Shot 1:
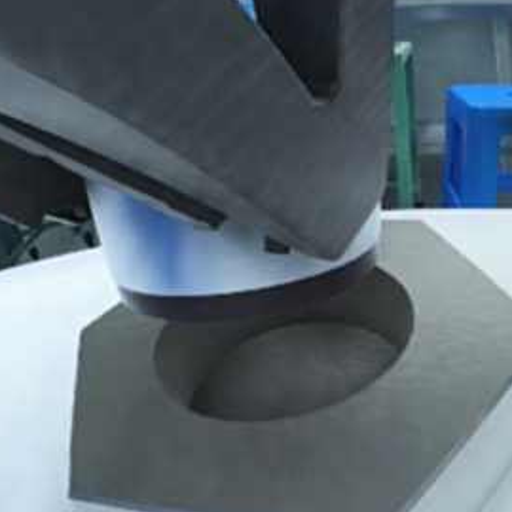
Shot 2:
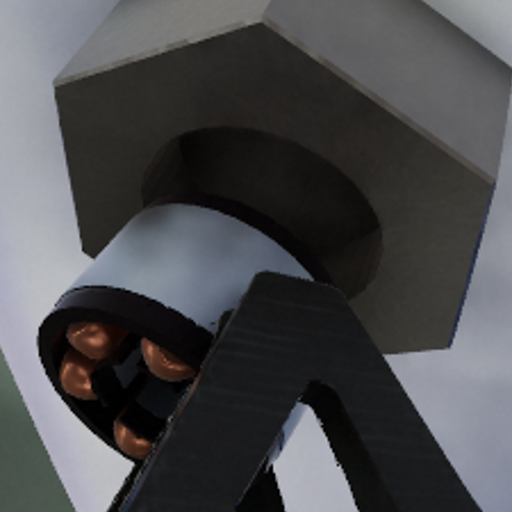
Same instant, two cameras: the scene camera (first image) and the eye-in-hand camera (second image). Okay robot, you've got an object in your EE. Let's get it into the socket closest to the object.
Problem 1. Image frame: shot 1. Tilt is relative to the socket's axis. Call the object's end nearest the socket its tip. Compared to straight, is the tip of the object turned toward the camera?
Yes
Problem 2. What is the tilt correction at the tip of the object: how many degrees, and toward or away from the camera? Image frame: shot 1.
6° away from the camera
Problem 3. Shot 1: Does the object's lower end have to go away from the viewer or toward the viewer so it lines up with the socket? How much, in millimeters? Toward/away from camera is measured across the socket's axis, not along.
toward, 1.1 mm
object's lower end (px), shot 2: (233, 288)
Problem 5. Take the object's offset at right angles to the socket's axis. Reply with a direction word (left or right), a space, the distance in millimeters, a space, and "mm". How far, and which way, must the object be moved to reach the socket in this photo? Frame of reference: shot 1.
right 2.0 mm
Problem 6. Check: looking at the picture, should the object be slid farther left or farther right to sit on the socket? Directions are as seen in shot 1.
Farther right
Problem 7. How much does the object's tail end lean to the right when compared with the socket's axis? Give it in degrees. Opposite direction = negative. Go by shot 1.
+7
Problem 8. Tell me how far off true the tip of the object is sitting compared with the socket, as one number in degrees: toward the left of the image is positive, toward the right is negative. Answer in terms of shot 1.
7°
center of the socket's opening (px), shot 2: (258, 227)
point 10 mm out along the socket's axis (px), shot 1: (263, 262)
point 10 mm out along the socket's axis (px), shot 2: (236, 274)
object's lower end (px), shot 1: (246, 257)
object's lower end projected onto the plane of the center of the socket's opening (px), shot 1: (264, 321)
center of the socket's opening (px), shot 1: (279, 321)
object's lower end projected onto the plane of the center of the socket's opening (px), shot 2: (257, 237)
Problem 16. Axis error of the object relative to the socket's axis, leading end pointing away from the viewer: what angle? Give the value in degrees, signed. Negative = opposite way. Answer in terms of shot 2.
+1
